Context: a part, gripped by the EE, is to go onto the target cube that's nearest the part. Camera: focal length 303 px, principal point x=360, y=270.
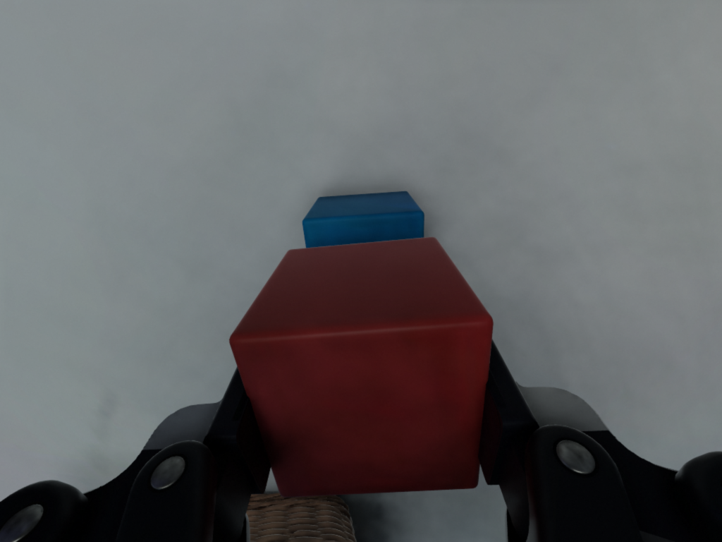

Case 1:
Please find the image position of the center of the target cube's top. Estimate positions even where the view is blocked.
x=366, y=272
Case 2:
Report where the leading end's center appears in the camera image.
x=367, y=306
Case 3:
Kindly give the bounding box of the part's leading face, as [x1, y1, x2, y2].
[286, 235, 436, 364]
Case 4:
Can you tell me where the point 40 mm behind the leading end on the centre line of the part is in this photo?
x=368, y=391
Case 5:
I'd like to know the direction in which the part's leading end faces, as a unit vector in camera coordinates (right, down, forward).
[0.01, -0.41, 0.91]
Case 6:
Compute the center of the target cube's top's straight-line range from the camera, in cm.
13.1 cm
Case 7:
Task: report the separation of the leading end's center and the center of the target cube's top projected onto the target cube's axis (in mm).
25 mm
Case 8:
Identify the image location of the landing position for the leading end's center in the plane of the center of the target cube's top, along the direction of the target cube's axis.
x=366, y=276
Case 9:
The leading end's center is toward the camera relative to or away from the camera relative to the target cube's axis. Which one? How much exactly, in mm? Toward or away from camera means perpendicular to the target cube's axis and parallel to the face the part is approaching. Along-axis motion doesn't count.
Away, 2 mm
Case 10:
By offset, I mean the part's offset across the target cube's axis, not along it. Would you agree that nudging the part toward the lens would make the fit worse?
No
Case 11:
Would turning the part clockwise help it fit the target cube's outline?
Yes.
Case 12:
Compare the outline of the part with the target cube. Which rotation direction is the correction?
Clockwise
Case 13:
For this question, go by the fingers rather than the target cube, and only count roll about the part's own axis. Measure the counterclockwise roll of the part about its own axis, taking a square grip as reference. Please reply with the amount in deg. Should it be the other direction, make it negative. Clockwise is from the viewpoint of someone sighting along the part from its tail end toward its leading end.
+1
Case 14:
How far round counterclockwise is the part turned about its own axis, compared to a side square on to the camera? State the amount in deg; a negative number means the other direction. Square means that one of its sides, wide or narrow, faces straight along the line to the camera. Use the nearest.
+4
